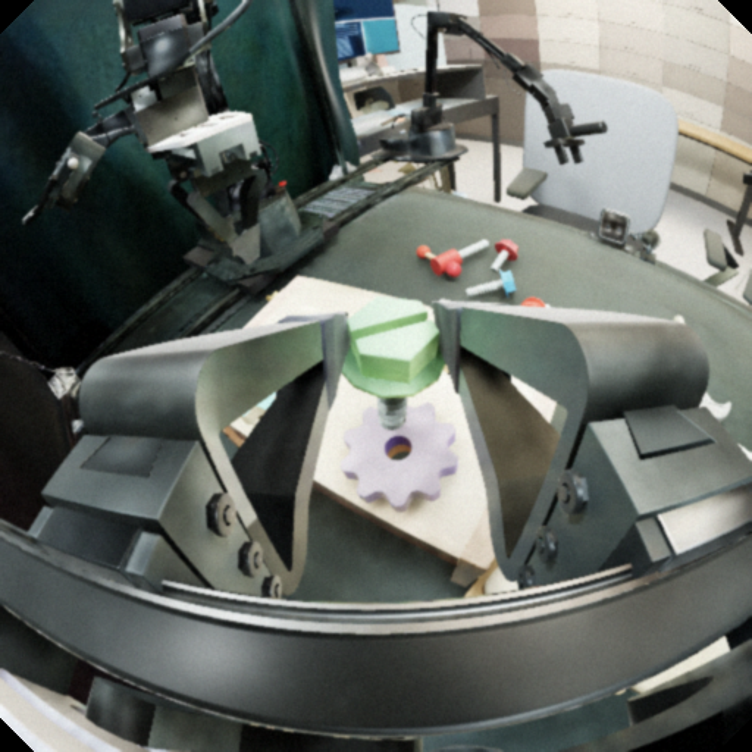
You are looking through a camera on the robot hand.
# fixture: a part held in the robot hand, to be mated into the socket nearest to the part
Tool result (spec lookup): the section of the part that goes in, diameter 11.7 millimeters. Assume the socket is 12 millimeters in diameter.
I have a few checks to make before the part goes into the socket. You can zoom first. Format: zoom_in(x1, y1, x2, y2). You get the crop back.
zoom_in(330, 330, 480, 480)
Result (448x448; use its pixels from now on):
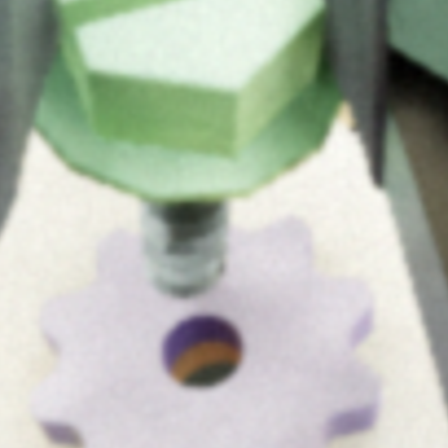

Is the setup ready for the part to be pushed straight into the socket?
Not yet. Swing the part's tail end 7° left and 5° away from the camera, pivoting on its bottom. Shift the part 9.1 mm toward the camera. Then slide it straight in.
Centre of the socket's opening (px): (202, 350)
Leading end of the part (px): (181, 267)
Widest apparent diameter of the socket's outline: 82 px
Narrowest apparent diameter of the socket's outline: 72 px
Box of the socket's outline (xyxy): [161, 314, 242, 388]
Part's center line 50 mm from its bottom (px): (180, 37)
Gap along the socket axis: 9.2 mm
